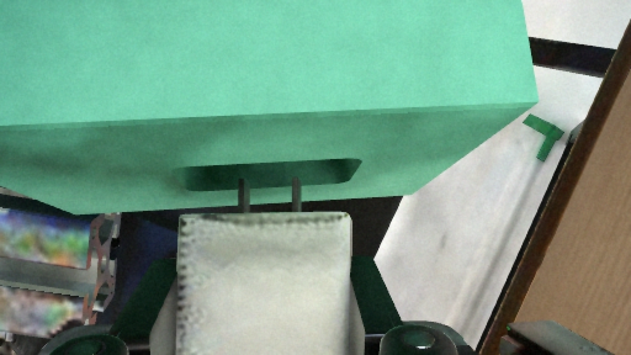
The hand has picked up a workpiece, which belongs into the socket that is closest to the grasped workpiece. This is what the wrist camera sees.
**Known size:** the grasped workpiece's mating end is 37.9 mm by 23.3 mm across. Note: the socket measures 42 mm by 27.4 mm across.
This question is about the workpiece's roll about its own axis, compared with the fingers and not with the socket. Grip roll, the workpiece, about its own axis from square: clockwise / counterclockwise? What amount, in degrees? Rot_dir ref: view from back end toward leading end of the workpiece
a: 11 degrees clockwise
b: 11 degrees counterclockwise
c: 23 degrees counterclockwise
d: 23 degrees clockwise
b
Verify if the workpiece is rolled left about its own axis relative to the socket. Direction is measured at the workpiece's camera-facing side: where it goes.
Yes
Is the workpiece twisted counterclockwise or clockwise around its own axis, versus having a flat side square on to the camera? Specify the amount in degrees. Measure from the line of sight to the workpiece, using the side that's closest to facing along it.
Counterclockwise, 12 degrees
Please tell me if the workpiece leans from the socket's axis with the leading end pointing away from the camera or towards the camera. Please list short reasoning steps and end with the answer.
If it were straight, the workpiece would be seen about 78° from end-on
It's seen about 80° from end-on
Its back end leans 80 - 78 = 2° away from the camera, so its leading end points towards the camera
Final answer: Towards
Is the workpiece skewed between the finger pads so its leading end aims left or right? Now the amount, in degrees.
0 degrees
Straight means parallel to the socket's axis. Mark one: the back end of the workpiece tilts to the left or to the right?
left
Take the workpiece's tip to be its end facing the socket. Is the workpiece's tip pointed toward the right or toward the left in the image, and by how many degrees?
Toward the right, 4°
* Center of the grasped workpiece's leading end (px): x=270, y=179
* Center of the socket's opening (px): x=268, y=176
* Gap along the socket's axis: 0.8 mm
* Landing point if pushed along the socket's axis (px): x=270, y=176
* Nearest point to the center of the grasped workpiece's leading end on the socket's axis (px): x=268, y=179
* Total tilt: 5 degrees
